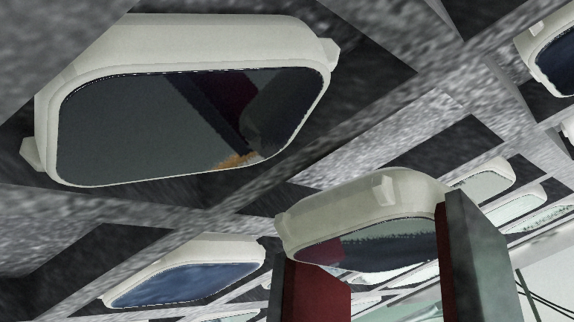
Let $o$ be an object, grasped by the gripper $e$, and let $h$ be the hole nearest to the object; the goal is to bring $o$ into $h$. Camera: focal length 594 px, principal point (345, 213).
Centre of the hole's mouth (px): (382, 173)
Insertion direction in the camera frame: [-0.36, -0.89, 0.28]
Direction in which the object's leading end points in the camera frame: [-0.16, -0.94, 0.31]
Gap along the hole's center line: 11.0 mm
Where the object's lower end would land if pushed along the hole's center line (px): (366, 163)
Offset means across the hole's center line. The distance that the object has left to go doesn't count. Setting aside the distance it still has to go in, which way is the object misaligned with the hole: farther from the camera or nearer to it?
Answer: Nearer
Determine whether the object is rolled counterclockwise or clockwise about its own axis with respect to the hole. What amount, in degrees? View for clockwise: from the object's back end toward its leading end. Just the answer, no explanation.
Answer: 2 degrees counterclockwise
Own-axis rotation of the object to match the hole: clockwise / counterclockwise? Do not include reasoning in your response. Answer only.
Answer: Clockwise
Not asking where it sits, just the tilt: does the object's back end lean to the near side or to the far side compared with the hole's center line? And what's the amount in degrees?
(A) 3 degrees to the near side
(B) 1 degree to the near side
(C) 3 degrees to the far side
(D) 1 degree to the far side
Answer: A
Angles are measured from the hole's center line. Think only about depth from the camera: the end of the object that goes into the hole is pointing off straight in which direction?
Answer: Away from the camera
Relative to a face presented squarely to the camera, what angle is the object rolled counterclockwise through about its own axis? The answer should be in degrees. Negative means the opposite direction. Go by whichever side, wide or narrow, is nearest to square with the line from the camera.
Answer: +27
